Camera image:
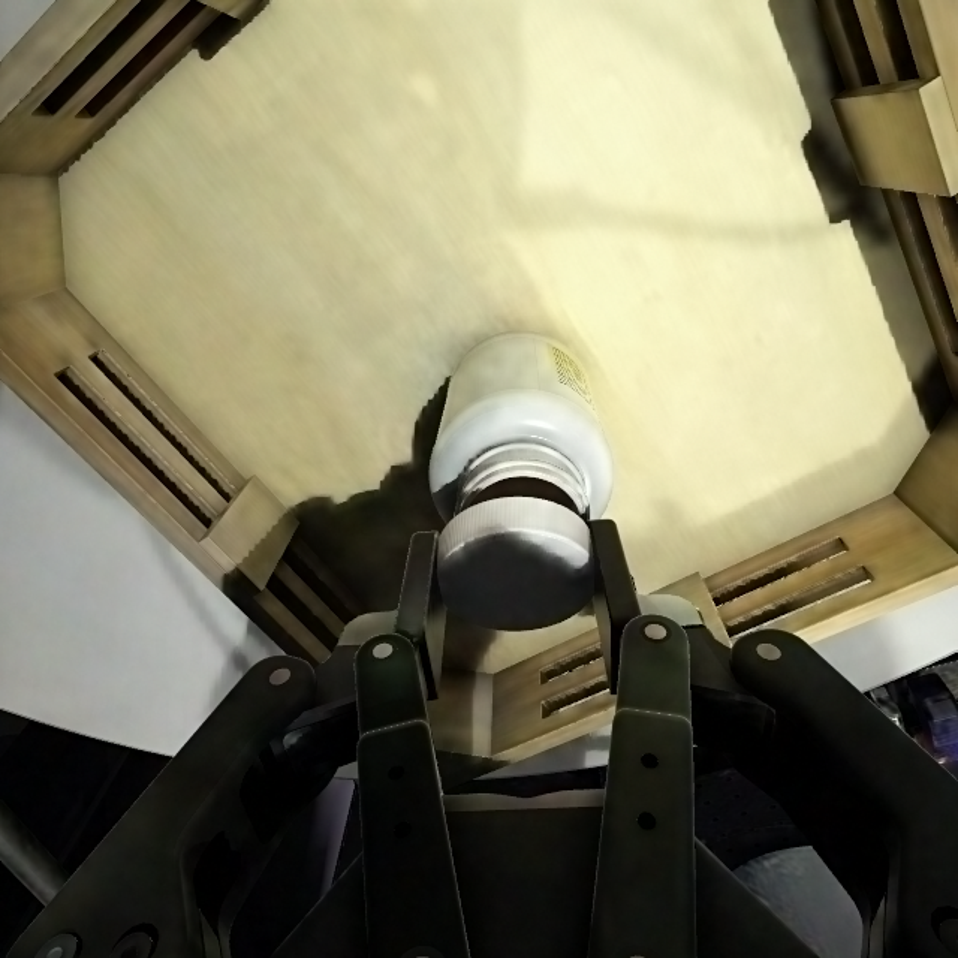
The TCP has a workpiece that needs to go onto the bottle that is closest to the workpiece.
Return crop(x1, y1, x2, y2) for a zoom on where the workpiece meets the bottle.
crop(430, 400, 660, 630)
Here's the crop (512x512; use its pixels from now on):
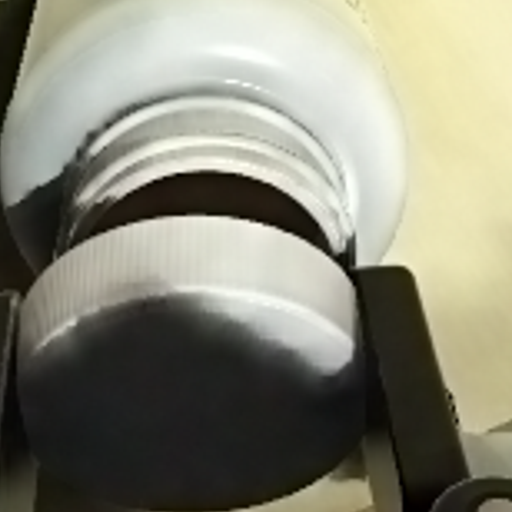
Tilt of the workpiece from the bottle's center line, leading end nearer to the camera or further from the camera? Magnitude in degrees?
14.7° nearer
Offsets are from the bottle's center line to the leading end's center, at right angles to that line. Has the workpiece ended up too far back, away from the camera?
Yes
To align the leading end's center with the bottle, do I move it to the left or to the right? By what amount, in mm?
2 mm right
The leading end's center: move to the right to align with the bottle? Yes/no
Yes
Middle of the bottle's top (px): (206, 286)
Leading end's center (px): (190, 338)
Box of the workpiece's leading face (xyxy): [17, 214, 365, 442]
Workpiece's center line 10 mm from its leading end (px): (193, 406)
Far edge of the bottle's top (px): (207, 403)
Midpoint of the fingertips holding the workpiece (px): (190, 344)
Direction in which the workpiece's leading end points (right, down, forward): [0.00, -0.68, 0.73]
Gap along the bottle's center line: 8 mm
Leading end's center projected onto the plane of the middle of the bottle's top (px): (189, 300)
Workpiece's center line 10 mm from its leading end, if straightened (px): (190, 390)
